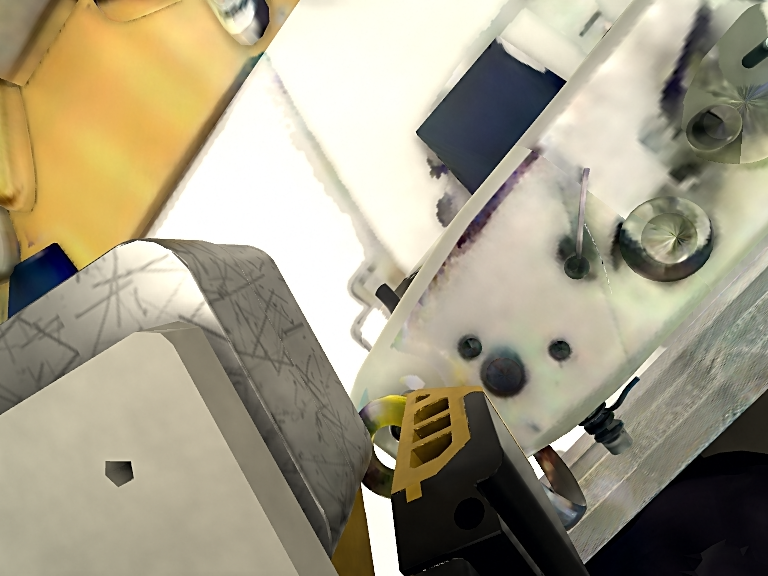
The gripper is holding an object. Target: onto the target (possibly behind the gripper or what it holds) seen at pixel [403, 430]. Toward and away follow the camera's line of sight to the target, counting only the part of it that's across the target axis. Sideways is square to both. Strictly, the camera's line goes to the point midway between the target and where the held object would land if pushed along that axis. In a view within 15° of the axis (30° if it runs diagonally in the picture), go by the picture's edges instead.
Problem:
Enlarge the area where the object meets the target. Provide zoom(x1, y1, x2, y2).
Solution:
zoom(300, 360, 460, 520)
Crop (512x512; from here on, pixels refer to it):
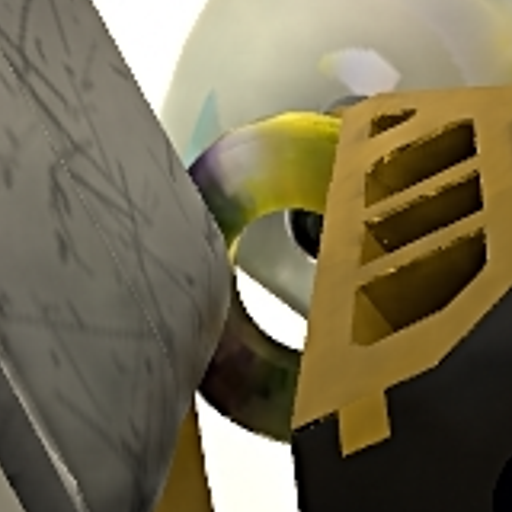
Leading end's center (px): [305, 271]
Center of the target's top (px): [330, 226]
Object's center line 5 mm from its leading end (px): [297, 288]
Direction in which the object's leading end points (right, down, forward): [0.21, -0.03, 0.98]
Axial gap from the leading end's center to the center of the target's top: 9.0 mm
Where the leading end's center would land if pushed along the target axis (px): [319, 243]
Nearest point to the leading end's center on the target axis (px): [316, 253]

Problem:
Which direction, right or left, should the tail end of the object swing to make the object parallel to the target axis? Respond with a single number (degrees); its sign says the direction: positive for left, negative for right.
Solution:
0

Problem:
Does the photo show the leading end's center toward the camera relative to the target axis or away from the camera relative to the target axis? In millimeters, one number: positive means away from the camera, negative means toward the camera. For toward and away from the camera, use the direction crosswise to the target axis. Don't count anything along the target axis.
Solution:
+2.5

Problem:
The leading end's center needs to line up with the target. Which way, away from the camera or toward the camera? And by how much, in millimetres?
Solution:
Toward, 2.5 mm
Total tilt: 0°
